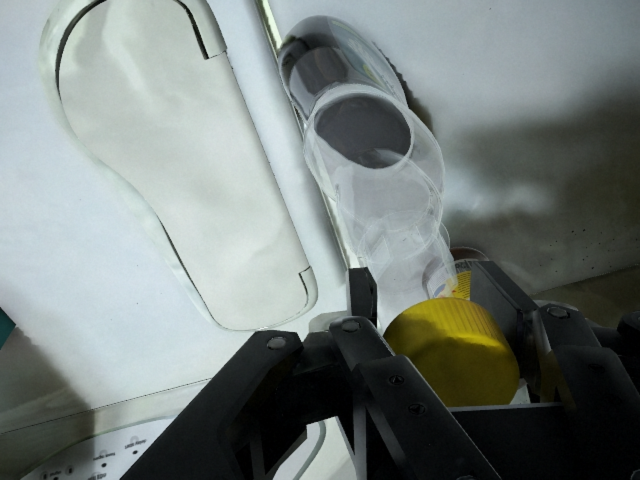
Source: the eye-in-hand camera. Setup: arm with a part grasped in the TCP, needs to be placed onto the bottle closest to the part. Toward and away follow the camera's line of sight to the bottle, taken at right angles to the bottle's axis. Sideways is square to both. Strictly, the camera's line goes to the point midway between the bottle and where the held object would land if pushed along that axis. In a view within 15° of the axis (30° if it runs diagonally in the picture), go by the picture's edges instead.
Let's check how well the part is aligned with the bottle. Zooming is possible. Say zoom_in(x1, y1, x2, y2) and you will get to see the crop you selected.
zoom_in(350, 180, 600, 430)
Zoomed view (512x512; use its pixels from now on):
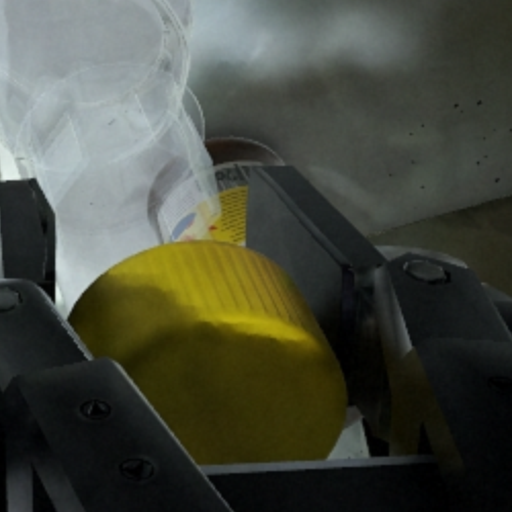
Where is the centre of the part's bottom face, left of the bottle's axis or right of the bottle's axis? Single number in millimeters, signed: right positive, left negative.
0.1
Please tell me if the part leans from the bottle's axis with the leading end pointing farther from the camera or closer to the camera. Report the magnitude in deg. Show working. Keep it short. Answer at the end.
Leading end at [183, 342]
10 mm back along its center line: [201, 391]
If it were straight, that would be at [203, 398]
The difference has a component of 7.2 px closer to the camera
At about 4.84 px/mm, that's 7.2 / 4.84 = 1.5 mm
Its rear end leans asin(1.5 / 10) = 9° that way, so its leading end points farther from the camera
Final answer: 9° farther
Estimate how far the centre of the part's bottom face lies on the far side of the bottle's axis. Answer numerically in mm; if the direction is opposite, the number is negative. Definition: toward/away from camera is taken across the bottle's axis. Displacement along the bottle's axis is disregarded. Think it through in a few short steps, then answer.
Leading end at [183, 342], bottle at [134, 211]
Gap along the axis ≈ 26.8 mm
Pushed straight on, it lands at [137, 218]
Its miss has a component of 7.5 px farther from the camera
Scale that way ≈ 4.6 px/mm
Offset = 7.5 / 4.6 = 1.6 mm
Final answer: 1.6
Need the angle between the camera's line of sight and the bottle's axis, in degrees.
43
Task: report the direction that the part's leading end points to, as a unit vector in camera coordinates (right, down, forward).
[-0.02, -0.45, 0.89]
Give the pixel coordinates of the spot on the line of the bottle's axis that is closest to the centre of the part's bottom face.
[179, 335]
